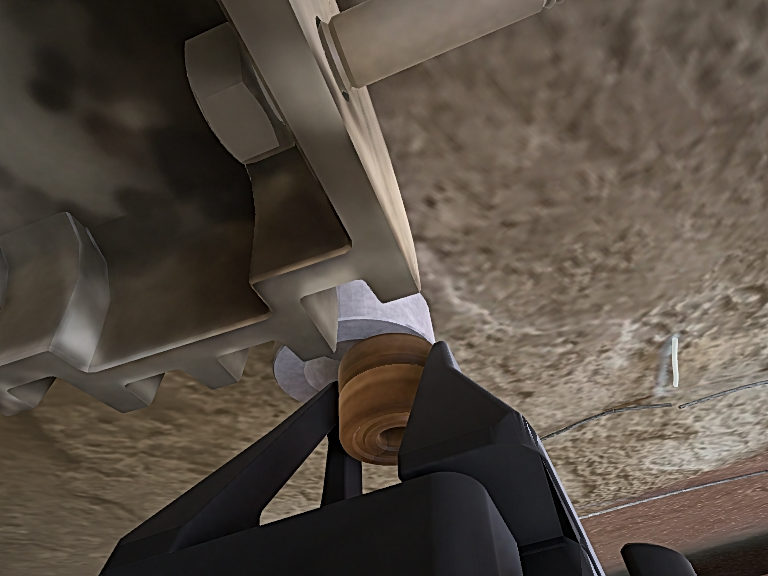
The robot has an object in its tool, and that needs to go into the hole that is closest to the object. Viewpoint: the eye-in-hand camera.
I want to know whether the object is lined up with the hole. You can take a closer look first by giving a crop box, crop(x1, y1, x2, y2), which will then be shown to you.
crop(210, 240, 500, 530)
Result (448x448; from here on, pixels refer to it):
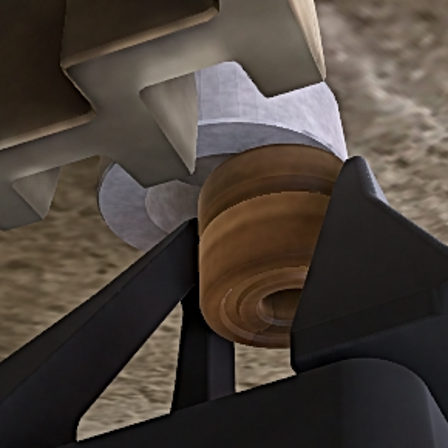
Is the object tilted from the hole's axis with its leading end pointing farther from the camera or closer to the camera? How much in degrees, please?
Farther, 5°
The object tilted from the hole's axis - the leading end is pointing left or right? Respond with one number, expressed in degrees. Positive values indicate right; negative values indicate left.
0
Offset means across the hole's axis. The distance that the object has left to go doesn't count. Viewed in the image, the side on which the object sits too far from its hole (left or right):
Right
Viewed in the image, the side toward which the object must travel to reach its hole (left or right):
Left
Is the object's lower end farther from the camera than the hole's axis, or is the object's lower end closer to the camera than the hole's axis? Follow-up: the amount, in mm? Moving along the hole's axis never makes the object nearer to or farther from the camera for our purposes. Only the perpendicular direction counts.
Closer, 5 mm
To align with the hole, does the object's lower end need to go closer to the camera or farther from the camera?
Farther
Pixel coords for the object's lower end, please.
(278, 194)
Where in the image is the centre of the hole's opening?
(226, 202)
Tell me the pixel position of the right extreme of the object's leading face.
(357, 187)
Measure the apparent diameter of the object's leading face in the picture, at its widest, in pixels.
158 px
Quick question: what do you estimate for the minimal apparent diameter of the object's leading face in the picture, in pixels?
100 px
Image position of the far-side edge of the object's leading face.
(280, 240)
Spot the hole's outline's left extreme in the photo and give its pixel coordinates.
(146, 209)
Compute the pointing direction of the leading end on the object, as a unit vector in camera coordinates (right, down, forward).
[-0.08, -0.67, 0.74]
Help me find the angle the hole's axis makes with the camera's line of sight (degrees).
57°
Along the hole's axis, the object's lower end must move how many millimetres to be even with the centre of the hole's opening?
3 mm
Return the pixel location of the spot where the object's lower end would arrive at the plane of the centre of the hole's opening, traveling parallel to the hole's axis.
(277, 183)
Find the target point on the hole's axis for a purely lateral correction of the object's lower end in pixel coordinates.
(227, 212)
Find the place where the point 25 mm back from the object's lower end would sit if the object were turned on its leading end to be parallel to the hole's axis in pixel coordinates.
(291, 307)
